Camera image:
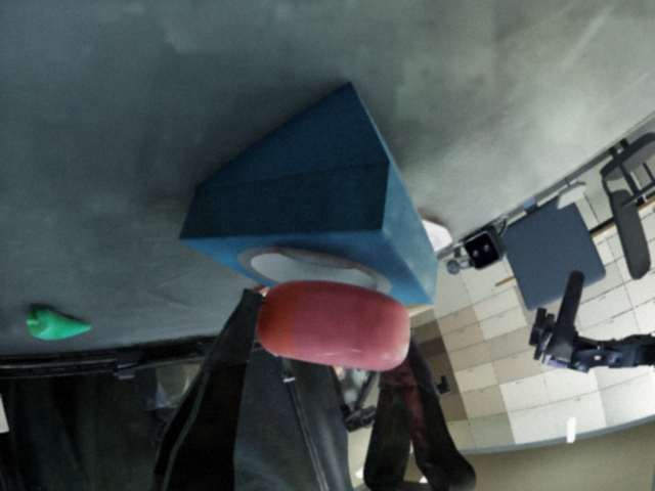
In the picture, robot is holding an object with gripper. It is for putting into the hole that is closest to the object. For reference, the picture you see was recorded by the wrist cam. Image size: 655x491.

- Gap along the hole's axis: 14 mm

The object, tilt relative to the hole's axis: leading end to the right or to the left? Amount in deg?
Left, 1°
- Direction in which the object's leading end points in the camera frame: [0.16, -0.92, 0.37]

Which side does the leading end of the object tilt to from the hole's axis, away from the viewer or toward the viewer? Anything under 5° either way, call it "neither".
neither
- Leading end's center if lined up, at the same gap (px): (308, 305)

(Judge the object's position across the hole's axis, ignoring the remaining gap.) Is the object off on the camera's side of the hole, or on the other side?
the camera's side
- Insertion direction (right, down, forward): [0.18, -0.92, 0.35]
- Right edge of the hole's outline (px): (376, 289)
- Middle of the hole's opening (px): (313, 277)
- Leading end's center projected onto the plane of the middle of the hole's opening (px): (344, 263)
